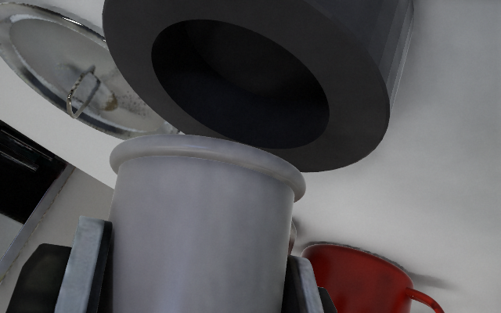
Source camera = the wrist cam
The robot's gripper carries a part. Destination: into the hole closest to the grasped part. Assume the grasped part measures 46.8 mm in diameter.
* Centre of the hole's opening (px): (237, 95)
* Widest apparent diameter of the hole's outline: 192 px
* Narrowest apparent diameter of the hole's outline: 107 px

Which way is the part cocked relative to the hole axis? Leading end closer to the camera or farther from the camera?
Closer

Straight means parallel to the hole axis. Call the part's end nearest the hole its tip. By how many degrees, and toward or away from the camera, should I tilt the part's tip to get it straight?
4 degrees, away from the camera.
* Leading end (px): (210, 169)
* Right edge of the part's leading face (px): (300, 186)

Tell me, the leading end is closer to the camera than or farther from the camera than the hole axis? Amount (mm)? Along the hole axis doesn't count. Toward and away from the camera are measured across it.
Farther, 1 mm
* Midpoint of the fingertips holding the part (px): (190, 251)

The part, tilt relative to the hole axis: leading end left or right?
Left

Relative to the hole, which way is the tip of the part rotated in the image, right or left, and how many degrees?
Left, 15 degrees
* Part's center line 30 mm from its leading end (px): (189, 298)
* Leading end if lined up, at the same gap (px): (203, 165)
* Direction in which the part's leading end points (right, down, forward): [0.12, -0.93, 0.34]
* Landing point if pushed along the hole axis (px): (243, 99)
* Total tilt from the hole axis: 16°
